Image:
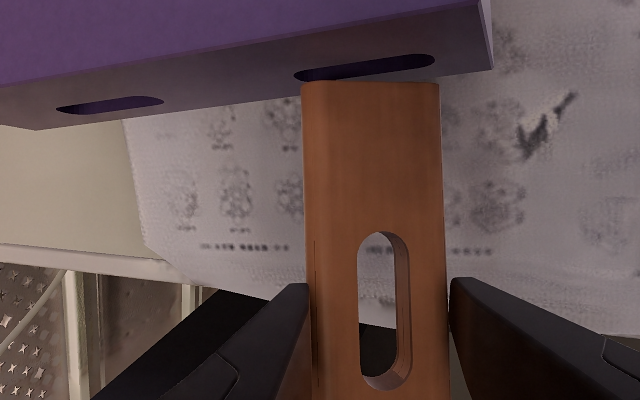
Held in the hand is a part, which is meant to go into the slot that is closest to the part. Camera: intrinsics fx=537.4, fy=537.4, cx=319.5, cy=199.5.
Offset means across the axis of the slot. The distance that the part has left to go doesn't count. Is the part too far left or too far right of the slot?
right
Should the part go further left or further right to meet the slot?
left
